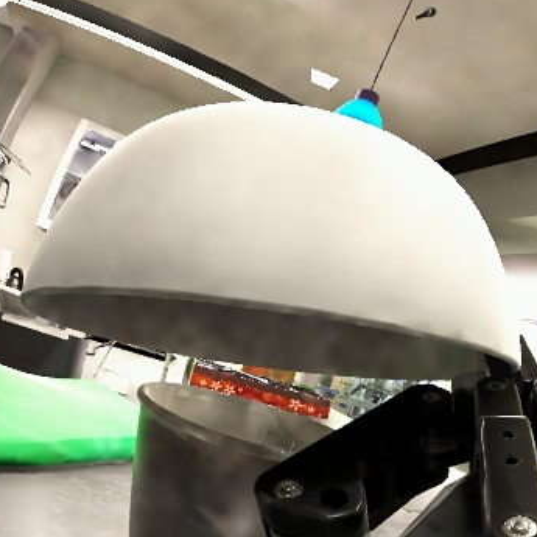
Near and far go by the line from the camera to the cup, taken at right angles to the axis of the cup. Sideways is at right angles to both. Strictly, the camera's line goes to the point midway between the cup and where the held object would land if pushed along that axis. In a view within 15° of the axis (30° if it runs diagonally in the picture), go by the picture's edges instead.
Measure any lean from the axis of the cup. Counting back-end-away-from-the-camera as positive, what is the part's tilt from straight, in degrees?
7 degrees
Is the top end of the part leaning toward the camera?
No
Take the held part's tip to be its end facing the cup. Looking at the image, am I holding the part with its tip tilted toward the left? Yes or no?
No
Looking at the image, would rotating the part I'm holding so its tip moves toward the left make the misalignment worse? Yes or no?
No
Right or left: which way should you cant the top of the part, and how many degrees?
Right, 9 degrees
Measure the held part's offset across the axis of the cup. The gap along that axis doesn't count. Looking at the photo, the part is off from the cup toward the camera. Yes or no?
Yes
